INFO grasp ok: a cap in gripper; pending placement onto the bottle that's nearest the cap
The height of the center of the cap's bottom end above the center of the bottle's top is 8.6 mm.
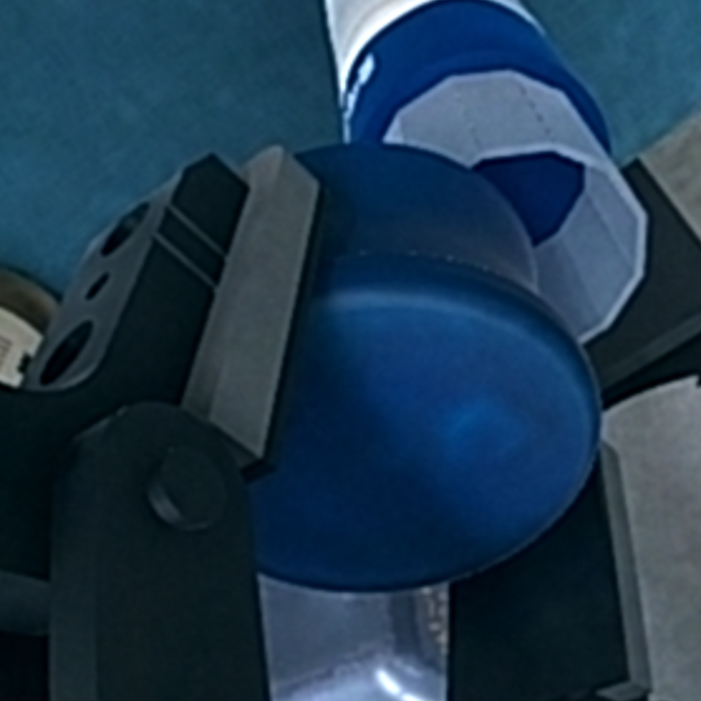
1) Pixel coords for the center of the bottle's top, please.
[519, 264]

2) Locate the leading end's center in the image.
[363, 296]

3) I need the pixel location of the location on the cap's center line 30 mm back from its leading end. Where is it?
[378, 455]

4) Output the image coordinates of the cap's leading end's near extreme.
[317, 144]

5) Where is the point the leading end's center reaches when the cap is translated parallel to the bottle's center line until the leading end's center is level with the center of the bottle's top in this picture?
[359, 262]

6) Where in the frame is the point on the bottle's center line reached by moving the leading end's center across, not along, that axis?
[532, 297]

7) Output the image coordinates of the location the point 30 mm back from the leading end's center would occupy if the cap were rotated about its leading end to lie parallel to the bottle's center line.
[378, 452]

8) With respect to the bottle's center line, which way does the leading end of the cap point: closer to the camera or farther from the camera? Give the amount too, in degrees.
closer, 1°

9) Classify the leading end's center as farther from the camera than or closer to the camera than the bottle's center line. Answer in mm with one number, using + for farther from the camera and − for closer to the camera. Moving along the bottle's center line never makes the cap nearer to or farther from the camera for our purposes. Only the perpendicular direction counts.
-7.0
